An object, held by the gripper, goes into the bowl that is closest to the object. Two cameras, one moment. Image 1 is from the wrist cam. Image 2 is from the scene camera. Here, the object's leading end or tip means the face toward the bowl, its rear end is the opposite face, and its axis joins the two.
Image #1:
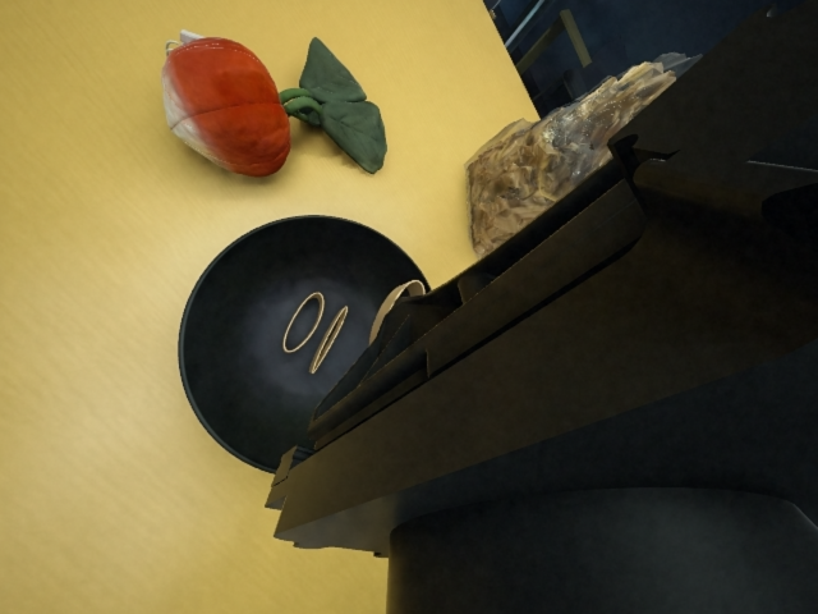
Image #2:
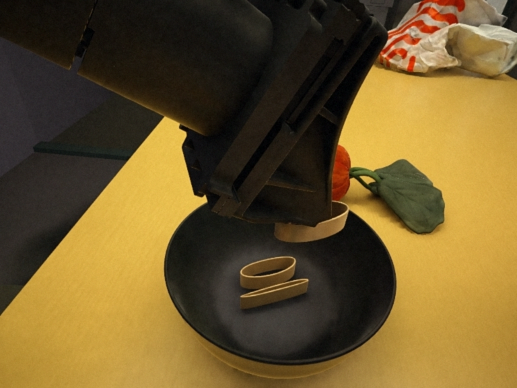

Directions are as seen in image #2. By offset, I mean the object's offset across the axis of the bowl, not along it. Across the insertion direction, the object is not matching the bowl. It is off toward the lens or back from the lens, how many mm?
Toward the lens, 5 mm.

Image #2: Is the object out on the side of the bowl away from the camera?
No

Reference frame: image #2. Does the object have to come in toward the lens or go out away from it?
out

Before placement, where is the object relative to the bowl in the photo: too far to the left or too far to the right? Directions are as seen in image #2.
It's too far to the right.

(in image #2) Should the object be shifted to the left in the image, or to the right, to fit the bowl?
It should be shifted to the left.
